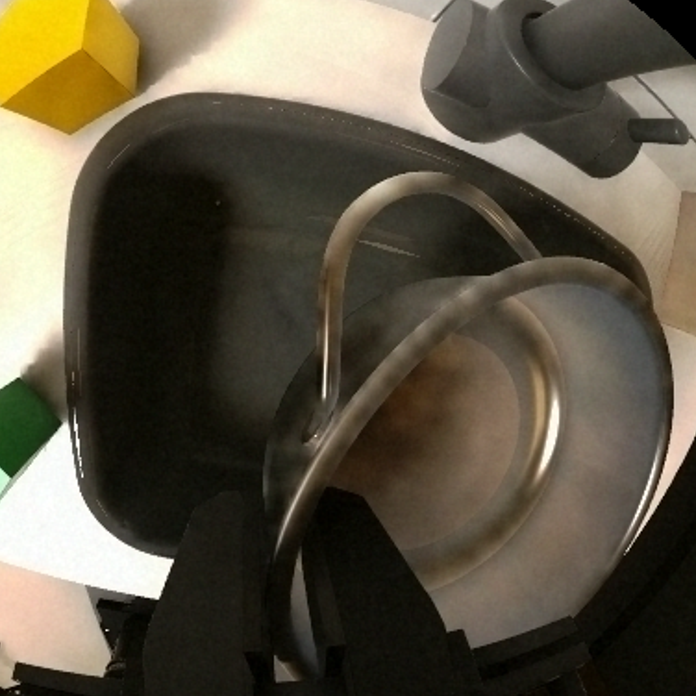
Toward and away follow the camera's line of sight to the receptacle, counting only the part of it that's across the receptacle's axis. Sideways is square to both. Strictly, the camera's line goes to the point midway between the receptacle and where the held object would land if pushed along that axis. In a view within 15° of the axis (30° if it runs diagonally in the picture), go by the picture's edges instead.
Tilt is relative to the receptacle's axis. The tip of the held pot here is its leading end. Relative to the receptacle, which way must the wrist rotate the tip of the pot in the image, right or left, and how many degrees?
Right, 10.4 degrees
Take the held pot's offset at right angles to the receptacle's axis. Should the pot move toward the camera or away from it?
toward
